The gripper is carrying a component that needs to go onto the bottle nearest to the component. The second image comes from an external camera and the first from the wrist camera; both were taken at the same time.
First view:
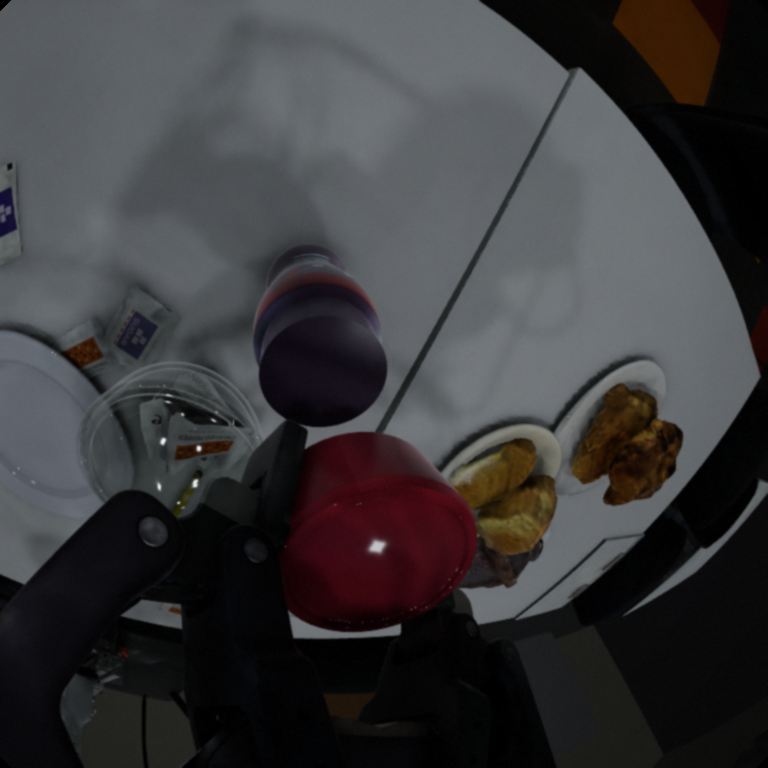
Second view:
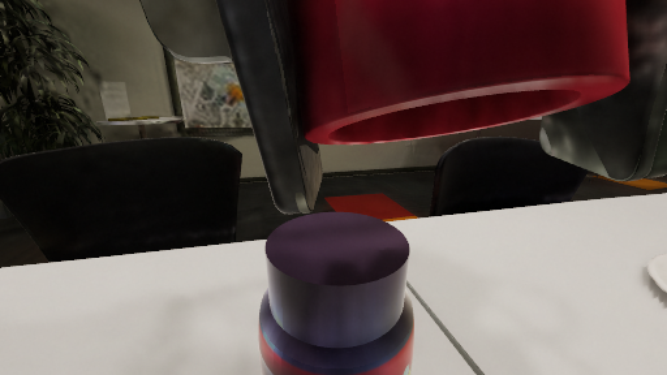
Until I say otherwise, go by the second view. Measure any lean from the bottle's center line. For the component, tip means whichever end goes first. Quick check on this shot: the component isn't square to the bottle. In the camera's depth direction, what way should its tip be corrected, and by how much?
Away from the camera, 13.2°

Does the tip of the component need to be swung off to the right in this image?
No.

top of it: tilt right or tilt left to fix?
right

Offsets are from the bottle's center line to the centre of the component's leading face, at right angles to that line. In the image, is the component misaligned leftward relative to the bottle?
No

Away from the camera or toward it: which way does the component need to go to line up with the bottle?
away
